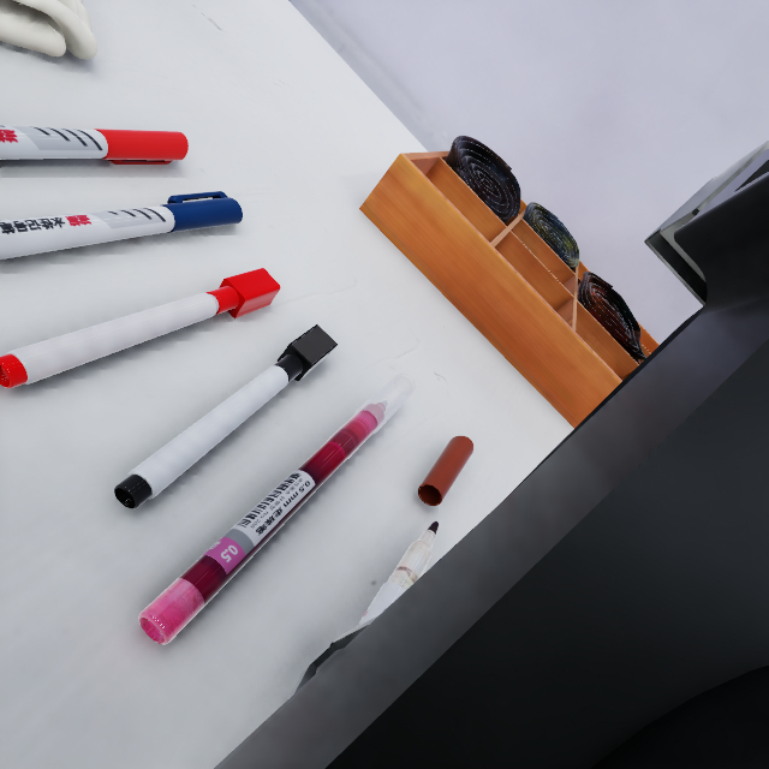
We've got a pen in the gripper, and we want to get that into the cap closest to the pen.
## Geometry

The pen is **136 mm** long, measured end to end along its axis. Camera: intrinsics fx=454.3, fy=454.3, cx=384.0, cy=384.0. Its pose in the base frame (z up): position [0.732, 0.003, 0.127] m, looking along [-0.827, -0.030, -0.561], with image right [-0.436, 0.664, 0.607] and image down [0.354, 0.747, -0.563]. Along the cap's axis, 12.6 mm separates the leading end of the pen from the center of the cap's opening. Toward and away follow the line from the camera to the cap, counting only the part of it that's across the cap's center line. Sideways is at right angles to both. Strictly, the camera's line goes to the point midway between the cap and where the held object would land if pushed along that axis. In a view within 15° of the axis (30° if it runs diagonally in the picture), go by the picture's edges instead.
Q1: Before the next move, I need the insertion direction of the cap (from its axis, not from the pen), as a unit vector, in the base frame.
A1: [-1.00, 0.00, 0.03]
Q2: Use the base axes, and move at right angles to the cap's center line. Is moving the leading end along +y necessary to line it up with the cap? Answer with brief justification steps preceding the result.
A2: Move right ≈ -7.8 mm, along [0.01, 0.94, 0.34]
Move to the far side ≈ 2.0 mm, along [-0.03, 0.34, -0.94]
y: -7.8 × 0.94 + 2.0 × 0.34 = -6.7 mm
=> No
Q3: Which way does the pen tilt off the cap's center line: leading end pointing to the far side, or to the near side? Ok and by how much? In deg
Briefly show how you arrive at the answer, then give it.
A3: Leading end at [436, 522]
30 mm back along its center line: [404, 579]
If it were straight, that would be at [403, 579]
The difference has a component of 0.1 px to the far side
At about 1.98 px/mm, that's 0.1 / 1.98 = 0.1 mm
Its back end leans asin(0.1 / 30) = 0° that way
=> 0 degrees
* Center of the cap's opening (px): [429, 495]
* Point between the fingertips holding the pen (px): [371, 656]
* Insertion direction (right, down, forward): [0.45, -0.37, 0.81]
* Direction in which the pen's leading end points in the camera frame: [0.45, -0.38, 0.81]
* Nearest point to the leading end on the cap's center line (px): [417, 513]
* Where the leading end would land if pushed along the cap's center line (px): [448, 503]
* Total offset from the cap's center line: 8.1 mm
